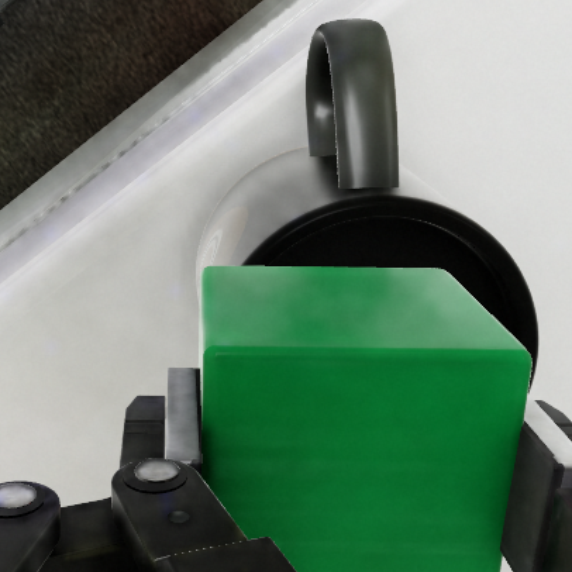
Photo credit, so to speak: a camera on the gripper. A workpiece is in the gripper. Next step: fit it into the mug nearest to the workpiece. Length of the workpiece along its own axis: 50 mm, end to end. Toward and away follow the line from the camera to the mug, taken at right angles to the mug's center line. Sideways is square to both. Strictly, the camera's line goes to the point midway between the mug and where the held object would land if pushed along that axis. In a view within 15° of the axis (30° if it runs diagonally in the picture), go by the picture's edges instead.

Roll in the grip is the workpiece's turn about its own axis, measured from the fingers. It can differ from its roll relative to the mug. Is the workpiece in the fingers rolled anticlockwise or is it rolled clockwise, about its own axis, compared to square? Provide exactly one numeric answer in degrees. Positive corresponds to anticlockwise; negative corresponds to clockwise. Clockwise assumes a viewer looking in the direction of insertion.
0
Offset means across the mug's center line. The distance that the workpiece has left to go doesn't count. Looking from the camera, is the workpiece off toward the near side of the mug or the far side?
Near side
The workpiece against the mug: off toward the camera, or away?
toward the camera
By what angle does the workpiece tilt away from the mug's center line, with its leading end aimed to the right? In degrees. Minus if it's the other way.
1
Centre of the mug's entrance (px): (375, 363)
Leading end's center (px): (316, 378)
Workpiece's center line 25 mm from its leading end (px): (334, 430)
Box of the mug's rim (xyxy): [226, 217, 525, 495]
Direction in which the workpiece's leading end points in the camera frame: [0.01, -0.34, 0.94]
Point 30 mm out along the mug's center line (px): (401, 410)
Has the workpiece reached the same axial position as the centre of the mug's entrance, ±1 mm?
No
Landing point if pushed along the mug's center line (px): (291, 313)
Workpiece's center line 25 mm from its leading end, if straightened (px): (335, 430)
